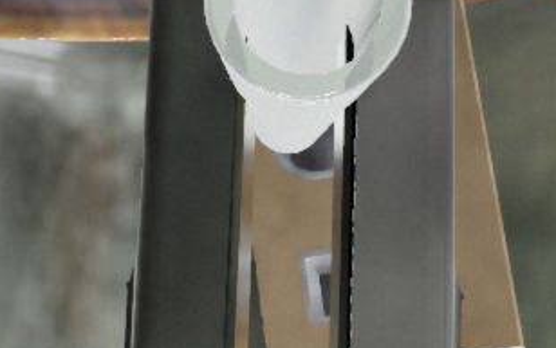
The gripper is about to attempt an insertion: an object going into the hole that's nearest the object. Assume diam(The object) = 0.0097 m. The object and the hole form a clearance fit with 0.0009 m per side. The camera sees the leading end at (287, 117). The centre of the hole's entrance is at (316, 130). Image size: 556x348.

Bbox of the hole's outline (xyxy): [275, 90, 357, 171]
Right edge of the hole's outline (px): (358, 128)
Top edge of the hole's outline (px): (315, 90)
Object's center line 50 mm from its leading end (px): (290, 100)
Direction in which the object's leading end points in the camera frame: [0.07, 0.12, 0.99]
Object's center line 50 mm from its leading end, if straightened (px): (227, 17)
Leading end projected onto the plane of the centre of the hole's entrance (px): (295, 129)
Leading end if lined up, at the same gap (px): (309, 117)
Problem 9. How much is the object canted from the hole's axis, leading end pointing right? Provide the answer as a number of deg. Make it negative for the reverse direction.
-7.5
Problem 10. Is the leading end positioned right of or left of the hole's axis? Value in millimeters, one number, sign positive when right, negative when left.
-2.9
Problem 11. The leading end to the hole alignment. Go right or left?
Right
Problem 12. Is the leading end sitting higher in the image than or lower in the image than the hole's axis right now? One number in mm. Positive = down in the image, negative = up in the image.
-0.2
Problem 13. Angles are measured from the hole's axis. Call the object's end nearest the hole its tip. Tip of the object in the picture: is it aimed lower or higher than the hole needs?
higher
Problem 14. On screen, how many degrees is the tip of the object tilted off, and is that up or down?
10.8°, up
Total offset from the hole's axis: 2.9 mm
